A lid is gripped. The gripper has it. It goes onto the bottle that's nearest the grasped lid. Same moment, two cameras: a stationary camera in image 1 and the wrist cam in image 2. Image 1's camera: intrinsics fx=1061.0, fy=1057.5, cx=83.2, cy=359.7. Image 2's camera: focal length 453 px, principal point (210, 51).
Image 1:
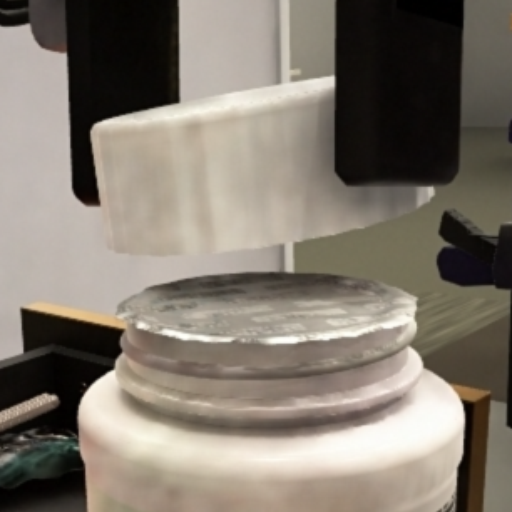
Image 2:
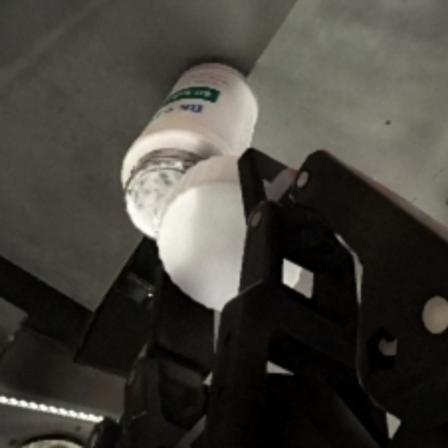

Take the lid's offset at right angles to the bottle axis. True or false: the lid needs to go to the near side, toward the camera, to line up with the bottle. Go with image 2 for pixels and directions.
False

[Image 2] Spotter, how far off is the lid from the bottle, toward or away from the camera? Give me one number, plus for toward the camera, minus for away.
+10.1 mm

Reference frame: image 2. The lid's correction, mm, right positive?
-25.3 mm

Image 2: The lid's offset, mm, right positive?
25.3 mm

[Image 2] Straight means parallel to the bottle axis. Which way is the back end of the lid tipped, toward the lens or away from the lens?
Toward the lens
